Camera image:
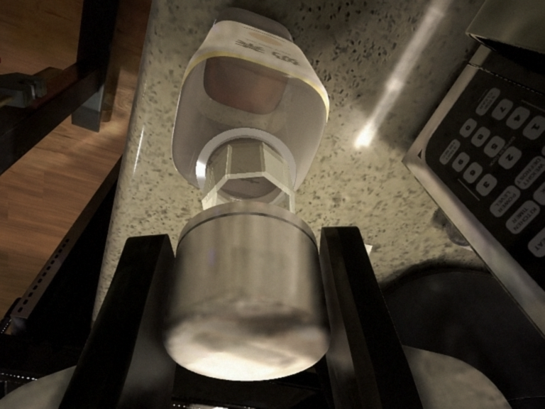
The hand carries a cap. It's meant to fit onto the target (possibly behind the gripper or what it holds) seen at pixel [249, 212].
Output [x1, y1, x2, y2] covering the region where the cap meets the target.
[70, 89, 390, 409]
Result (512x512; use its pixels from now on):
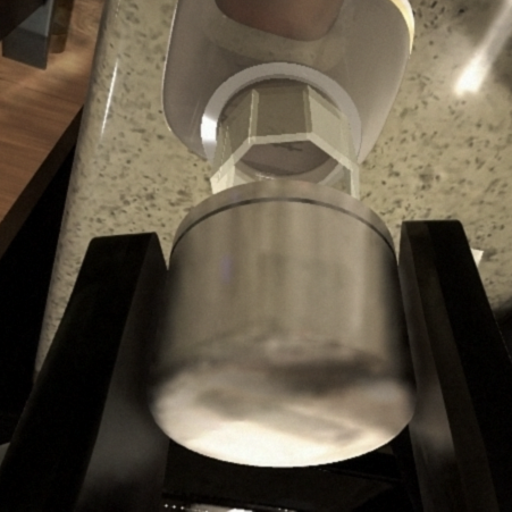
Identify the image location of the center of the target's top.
[286, 198]
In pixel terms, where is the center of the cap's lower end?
[284, 258]
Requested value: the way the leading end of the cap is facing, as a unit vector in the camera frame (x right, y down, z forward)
[-0.04, -0.67, 0.74]
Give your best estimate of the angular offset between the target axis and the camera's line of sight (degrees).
35 degrees
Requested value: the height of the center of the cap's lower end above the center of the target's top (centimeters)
1.82 cm
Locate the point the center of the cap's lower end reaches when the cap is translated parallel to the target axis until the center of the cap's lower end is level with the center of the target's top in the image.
[284, 186]
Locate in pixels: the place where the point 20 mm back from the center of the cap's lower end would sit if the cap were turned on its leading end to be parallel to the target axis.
[285, 379]
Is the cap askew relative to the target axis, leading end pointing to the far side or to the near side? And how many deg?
Near side, 9 degrees
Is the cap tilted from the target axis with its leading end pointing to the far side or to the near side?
Near side
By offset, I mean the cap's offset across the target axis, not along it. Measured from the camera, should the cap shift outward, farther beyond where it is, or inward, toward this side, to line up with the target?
Outward
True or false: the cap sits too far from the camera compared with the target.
False
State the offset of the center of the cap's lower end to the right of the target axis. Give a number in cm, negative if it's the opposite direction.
-0.03
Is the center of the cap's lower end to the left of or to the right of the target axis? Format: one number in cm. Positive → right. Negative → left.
-0.03
